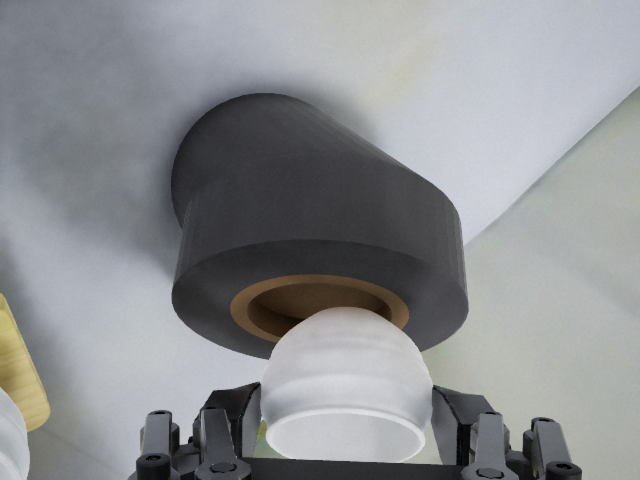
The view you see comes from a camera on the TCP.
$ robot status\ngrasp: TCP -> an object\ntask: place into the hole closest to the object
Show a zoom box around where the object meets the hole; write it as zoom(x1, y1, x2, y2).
zoom(170, 150, 500, 480)
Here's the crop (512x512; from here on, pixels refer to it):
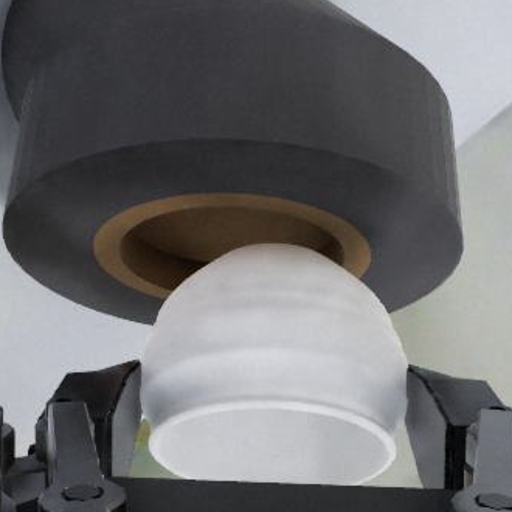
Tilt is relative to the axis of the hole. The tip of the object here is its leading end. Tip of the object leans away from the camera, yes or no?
Yes
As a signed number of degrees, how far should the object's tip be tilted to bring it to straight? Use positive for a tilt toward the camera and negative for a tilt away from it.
+7.1°
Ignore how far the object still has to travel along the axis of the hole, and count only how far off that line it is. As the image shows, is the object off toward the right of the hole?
Yes
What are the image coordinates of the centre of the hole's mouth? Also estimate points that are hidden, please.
(231, 257)
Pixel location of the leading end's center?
(274, 275)
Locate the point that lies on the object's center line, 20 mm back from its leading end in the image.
(273, 350)
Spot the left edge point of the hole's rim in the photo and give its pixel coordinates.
(119, 254)
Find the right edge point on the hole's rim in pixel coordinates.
(344, 261)
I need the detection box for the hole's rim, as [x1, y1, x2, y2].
[119, 206, 344, 300]
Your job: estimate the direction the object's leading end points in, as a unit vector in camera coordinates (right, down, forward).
[0.04, -0.79, 0.62]
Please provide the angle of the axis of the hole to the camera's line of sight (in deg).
65.8
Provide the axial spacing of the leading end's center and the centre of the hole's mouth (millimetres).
5
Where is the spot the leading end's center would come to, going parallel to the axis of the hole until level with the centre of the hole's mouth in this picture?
(274, 258)
